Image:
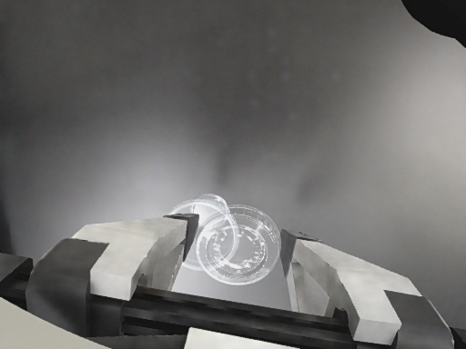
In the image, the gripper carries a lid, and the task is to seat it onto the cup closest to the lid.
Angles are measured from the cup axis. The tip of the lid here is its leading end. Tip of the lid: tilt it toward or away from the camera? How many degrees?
Away, 4°
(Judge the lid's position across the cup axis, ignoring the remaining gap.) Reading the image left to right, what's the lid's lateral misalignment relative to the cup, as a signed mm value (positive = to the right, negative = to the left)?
+20.8 mm
